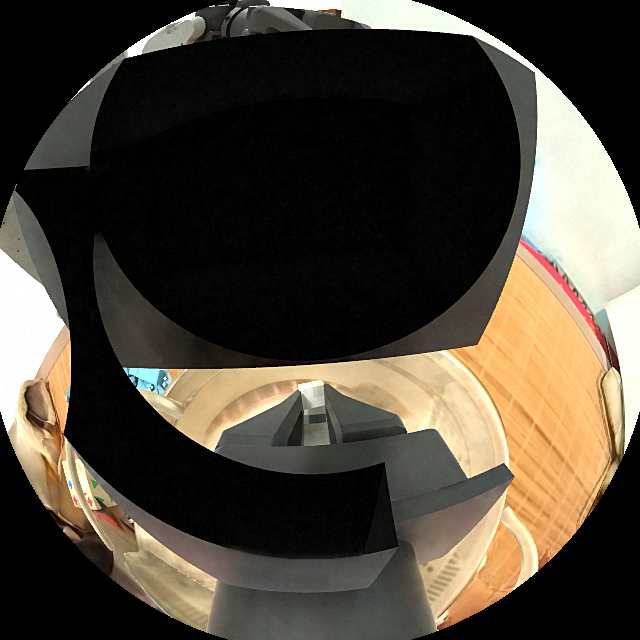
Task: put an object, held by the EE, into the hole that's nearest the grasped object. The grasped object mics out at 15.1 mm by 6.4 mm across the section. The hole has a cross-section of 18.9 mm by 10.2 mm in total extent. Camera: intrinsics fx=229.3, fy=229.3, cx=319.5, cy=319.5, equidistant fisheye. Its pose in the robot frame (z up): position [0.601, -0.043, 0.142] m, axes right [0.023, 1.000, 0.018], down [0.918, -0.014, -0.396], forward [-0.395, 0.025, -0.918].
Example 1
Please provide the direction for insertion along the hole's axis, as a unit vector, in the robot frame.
[0.81, 0.06, -0.58]
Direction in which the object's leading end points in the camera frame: [0.07, 0.96, 0.26]

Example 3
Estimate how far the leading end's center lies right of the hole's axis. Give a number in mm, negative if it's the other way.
0.5
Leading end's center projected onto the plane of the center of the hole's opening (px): [315, 425]
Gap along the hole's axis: 17.5 mm

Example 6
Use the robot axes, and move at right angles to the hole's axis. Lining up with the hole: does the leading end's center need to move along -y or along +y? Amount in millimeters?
0.9 mm -y
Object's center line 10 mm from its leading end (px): [311, 391]
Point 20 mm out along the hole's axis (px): [311, 394]
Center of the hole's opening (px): [314, 418]

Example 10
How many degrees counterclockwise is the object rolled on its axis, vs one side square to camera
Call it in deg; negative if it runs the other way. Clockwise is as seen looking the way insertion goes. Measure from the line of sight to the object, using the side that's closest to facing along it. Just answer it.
13

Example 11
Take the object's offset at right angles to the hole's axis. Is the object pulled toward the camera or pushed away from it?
pulled

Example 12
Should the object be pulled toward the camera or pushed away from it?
pushed

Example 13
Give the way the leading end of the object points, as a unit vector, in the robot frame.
[0.78, 0.06, -0.62]
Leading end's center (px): [313, 404]

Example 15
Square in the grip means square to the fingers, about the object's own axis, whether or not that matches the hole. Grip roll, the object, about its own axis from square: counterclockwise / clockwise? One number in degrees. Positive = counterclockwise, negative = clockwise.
16

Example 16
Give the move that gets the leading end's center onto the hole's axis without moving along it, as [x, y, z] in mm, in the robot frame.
[-4.7, -0.9, -6.7]

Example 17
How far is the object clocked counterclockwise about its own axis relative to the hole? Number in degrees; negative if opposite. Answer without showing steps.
14

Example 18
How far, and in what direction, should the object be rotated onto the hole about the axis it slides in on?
14 degrees clockwise
